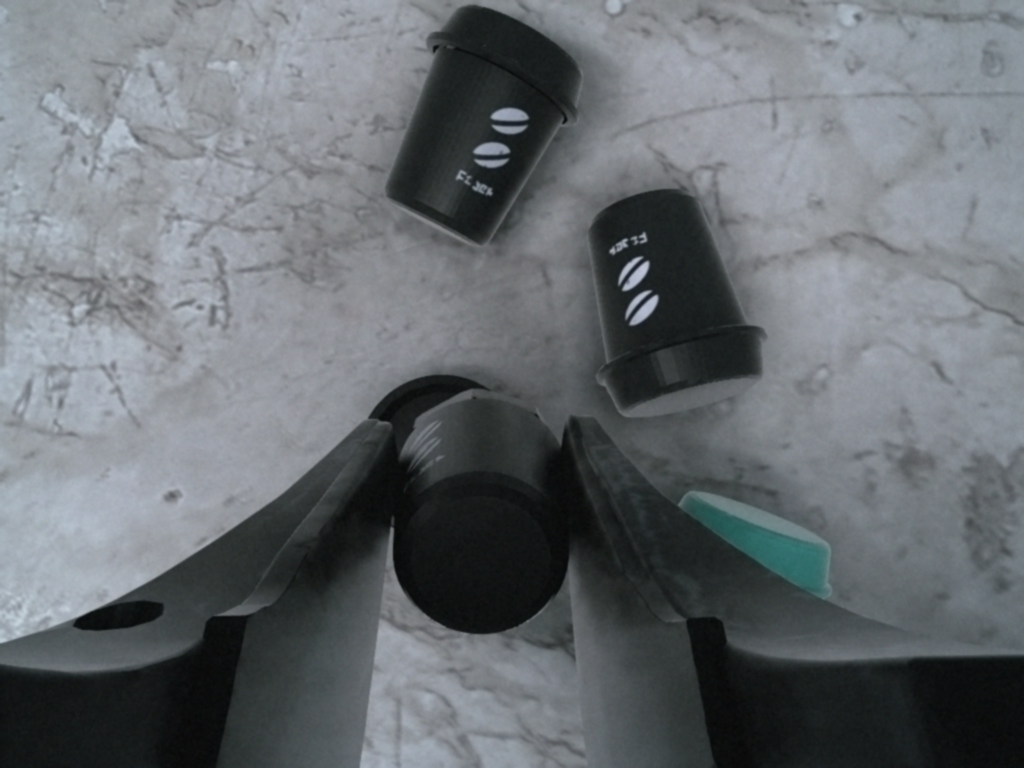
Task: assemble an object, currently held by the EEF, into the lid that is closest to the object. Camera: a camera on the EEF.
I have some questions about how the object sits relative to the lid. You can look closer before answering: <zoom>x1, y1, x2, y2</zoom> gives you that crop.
<zoom>280, 280, 700, 700</zoom>
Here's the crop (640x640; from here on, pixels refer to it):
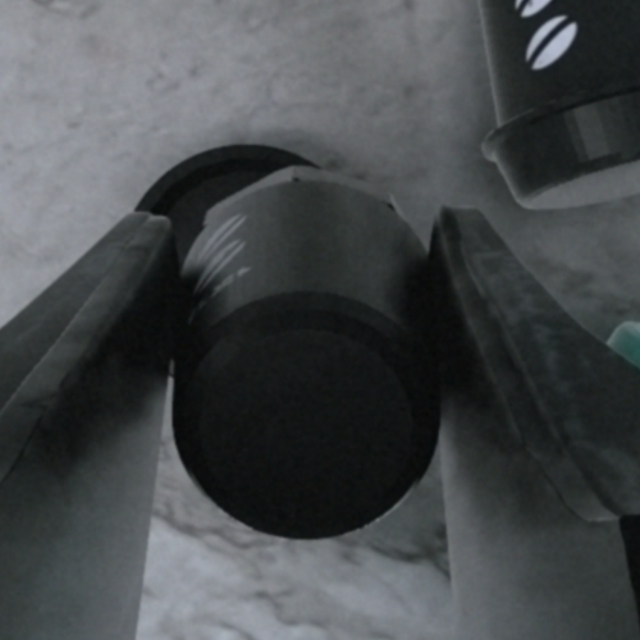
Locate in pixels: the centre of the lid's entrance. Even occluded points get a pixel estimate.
x=246, y=271
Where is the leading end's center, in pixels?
x=308, y=283
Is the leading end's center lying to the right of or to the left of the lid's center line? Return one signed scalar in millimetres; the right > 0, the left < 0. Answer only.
9
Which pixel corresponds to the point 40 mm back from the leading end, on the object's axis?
x=306, y=424
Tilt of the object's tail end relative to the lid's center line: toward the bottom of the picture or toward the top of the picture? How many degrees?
Down, 18°
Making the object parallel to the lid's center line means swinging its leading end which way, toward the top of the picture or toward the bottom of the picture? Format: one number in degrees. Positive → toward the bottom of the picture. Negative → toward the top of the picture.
18
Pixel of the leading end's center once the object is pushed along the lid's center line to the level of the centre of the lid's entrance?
x=308, y=279
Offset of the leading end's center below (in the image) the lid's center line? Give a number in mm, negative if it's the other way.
1
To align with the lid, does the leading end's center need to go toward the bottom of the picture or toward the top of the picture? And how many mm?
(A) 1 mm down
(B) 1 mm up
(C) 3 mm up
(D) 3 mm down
B
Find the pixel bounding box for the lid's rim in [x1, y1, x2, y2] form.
[132, 159, 359, 385]
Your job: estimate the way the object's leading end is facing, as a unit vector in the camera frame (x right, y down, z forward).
[-0.03, -0.24, 0.97]
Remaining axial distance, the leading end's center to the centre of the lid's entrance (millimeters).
Unclear when looking along the axis: roughly 19 to 39 mm. A side view would settle it.
